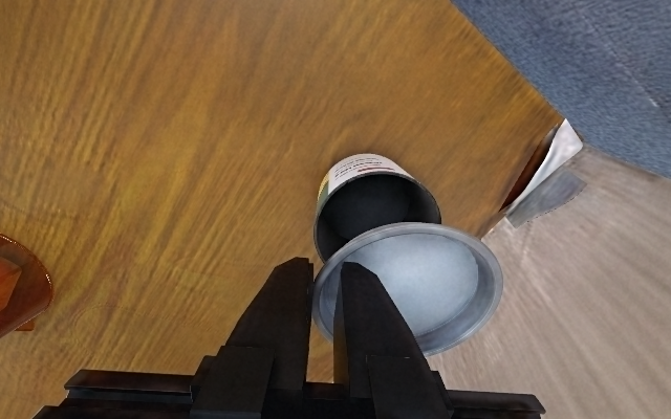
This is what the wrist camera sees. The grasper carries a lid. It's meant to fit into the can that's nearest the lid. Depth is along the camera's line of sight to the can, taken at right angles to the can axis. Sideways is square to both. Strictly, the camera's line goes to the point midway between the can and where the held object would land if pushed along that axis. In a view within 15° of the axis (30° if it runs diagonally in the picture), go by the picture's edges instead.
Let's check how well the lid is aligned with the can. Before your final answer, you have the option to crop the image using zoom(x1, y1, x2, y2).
zoom(230, 100, 490, 360)
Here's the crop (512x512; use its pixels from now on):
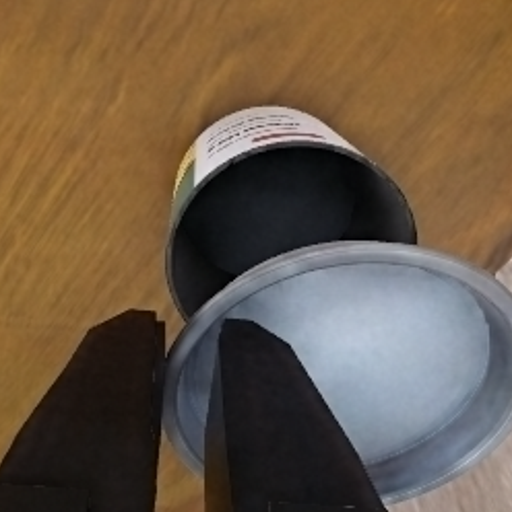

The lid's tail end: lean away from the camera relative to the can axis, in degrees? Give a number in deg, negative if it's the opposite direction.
7

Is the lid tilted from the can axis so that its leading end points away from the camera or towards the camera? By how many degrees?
towards, 7°

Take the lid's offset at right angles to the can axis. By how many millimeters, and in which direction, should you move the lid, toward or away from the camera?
5.4 mm toward the camera

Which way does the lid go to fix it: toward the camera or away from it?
Toward the camera, 5.4 mm.

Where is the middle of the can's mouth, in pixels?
(291, 264)

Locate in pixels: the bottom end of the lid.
(334, 369)

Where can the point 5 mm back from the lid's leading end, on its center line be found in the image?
(340, 389)

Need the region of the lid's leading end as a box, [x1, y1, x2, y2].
[181, 239, 490, 465]

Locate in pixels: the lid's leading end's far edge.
(370, 459)

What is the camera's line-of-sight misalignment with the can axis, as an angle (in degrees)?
28°

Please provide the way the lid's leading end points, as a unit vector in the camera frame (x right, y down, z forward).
[-0.02, -0.48, 0.88]

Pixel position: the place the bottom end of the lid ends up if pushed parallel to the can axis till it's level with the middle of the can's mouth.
(299, 280)

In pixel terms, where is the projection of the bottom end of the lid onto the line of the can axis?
(323, 348)

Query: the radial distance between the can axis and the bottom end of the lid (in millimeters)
5.4 mm
